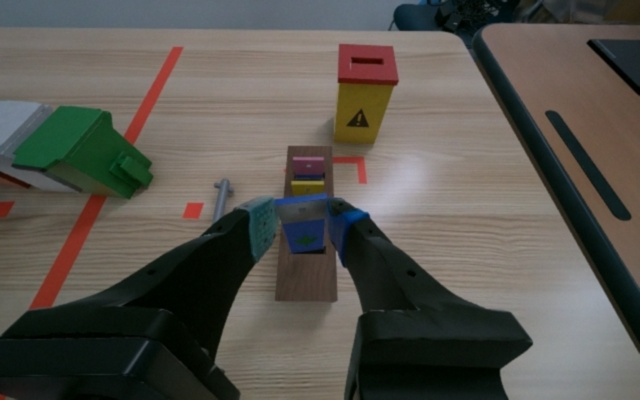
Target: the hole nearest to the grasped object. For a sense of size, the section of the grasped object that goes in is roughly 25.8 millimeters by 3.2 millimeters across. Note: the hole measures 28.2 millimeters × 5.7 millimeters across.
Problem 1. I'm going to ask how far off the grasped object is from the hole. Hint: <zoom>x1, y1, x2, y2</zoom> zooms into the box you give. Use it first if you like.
<zoom>270, 180, 370, 280</zoom>
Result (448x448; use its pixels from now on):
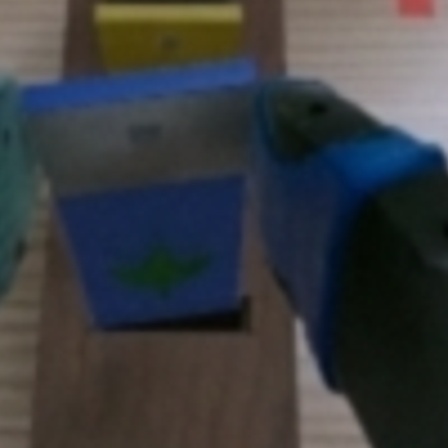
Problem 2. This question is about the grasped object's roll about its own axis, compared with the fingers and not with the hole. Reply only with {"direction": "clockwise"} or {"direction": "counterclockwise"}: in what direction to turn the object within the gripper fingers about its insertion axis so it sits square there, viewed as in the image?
{"direction": "clockwise"}
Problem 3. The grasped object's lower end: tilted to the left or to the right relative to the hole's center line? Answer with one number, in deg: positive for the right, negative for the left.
0
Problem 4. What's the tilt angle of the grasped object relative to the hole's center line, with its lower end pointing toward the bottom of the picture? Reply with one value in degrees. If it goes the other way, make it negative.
5
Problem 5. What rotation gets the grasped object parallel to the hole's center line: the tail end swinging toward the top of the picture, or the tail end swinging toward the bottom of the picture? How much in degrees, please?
Down, 5°
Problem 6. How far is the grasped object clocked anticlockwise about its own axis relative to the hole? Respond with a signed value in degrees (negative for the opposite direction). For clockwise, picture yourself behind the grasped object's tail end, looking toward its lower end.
8
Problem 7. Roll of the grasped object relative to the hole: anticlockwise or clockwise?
Anticlockwise
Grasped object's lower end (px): [166, 310]
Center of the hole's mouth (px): [167, 315]
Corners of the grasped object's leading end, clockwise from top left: [92, 311], [236, 291], [239, 308], [94, 329]
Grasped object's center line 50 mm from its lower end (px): [151, 186]
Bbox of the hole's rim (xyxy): [86, 297, 248, 333]
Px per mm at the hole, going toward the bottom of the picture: 5.5
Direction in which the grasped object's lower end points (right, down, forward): [-0.01, 0.52, 0.85]
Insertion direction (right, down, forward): [-0.01, 0.45, 0.89]
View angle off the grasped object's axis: 19°
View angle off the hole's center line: 14°
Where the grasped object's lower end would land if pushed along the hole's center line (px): [166, 314]
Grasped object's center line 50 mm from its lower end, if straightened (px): [150, 215]
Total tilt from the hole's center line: 5°
